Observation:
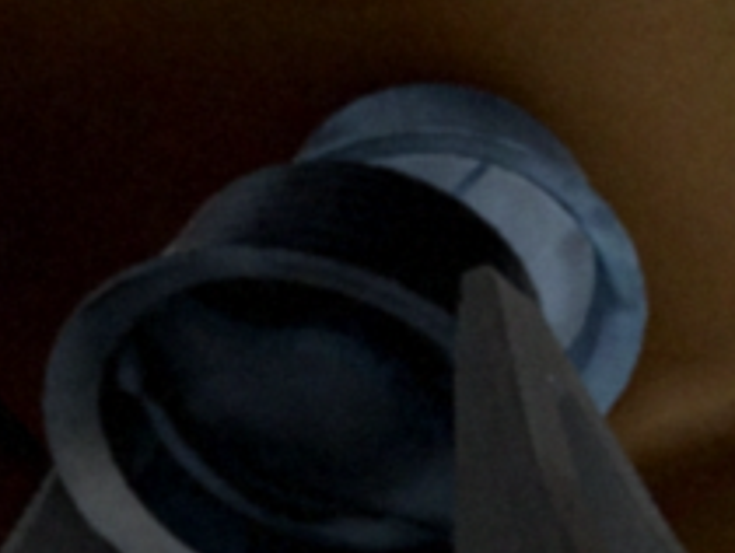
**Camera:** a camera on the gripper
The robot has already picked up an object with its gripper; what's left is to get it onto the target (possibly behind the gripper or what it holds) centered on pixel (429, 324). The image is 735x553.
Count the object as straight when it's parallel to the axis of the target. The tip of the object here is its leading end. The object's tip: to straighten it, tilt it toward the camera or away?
Away, by 3.7°.
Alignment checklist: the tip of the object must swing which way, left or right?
left
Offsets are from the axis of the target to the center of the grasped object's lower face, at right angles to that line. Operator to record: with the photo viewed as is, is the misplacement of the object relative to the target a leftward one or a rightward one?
Leftward
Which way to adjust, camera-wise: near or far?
Far.
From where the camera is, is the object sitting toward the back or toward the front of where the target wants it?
front
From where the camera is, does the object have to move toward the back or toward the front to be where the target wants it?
back
